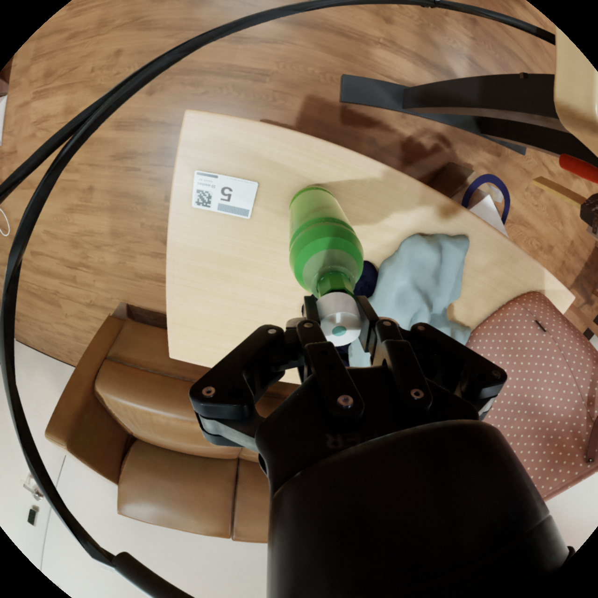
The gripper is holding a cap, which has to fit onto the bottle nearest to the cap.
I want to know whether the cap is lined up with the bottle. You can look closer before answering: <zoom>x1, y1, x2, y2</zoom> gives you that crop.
<zoom>290, 260, 390, 360</zoom>
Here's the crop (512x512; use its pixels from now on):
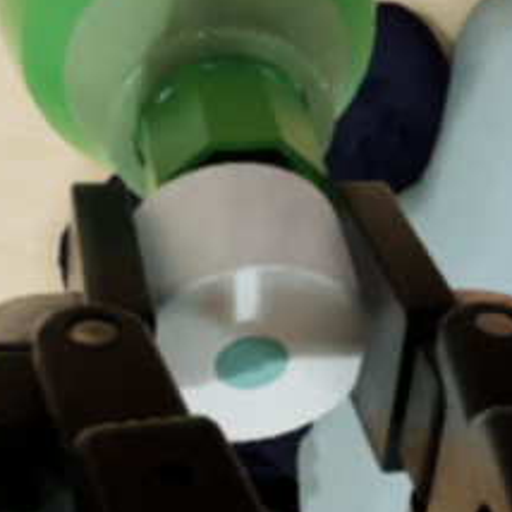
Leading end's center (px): [228, 250]
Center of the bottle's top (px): [241, 210]
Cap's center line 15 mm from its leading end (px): [245, 330]
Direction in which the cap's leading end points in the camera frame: [-0.04, -0.62, 0.78]
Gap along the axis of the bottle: 5 mm
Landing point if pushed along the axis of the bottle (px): [222, 224]

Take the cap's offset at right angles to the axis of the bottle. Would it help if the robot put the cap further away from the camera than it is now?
No

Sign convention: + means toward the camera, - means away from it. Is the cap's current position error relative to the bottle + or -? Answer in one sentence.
The error is -.

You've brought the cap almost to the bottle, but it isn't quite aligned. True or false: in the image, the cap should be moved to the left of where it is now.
False

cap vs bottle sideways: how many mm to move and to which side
3 mm, right
